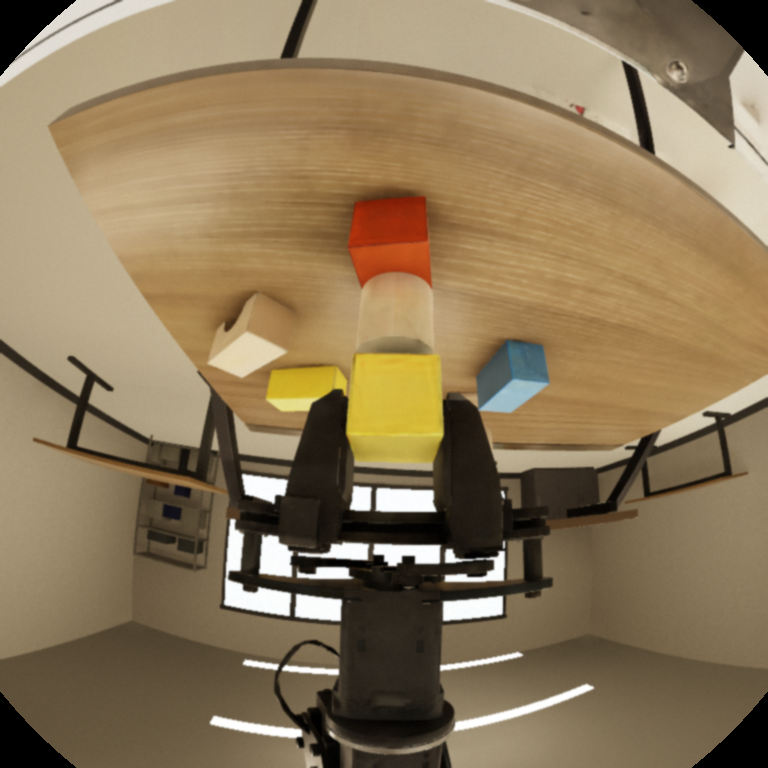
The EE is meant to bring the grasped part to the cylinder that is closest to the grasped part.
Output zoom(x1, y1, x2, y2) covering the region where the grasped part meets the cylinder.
zoom(300, 320, 480, 500)
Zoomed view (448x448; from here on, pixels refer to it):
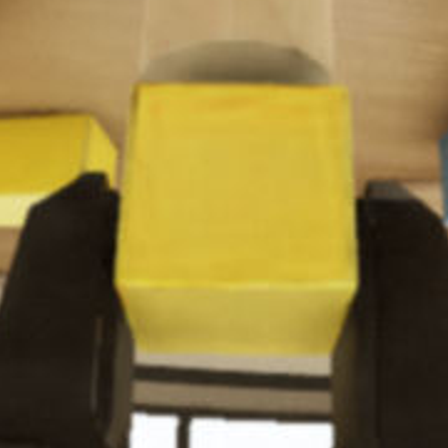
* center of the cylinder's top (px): [236, 91]
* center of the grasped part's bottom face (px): [239, 137]
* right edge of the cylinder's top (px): [334, 95]
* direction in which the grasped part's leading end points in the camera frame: [0.03, -0.87, 0.49]
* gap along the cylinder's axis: 8 mm
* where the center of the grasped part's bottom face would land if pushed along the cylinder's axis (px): [240, 92]
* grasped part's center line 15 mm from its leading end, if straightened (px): [235, 233]
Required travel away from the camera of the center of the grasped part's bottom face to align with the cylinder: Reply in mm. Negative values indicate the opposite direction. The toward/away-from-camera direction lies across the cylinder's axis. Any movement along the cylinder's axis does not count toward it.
0
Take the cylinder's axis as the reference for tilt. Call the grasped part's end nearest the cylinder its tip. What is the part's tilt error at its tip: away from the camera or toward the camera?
The tip is off by 6° away from the camera.
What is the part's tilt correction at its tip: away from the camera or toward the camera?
The tip needs 6° toward the camera.
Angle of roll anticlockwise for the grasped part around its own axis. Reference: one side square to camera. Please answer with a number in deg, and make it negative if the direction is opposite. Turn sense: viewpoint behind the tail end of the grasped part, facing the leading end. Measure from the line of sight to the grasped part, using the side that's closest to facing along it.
0
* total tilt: 6 degrees
